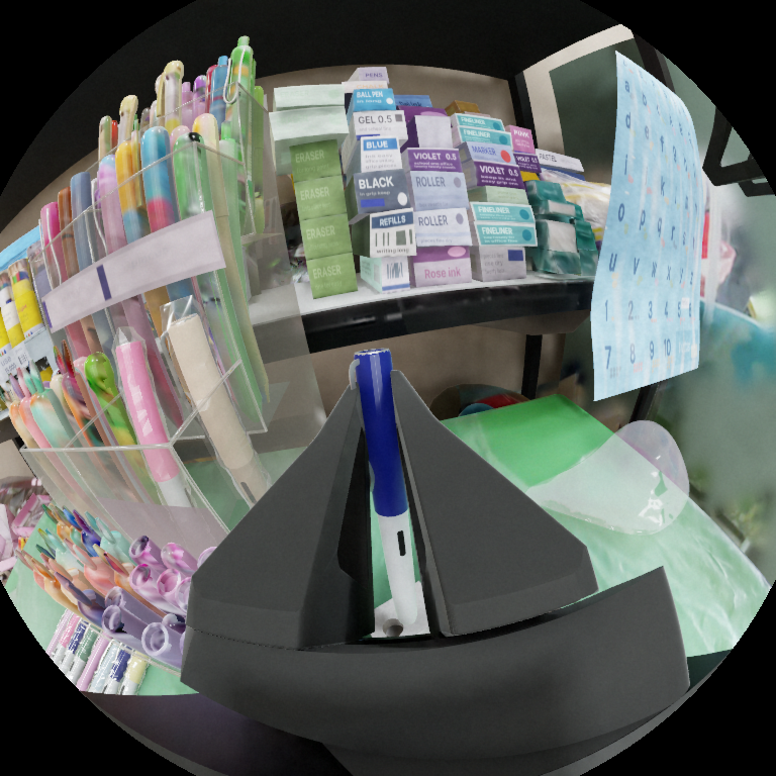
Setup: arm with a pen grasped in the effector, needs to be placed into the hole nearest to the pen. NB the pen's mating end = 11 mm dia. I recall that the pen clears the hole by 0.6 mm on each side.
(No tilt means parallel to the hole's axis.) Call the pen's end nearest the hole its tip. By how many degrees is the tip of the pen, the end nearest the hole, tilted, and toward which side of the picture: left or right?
4.9° to the left
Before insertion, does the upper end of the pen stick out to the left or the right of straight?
right
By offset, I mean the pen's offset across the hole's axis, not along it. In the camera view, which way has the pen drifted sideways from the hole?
To the right
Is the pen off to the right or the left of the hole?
It's off to the right.
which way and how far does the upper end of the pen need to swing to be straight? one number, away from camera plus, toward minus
-15.5°
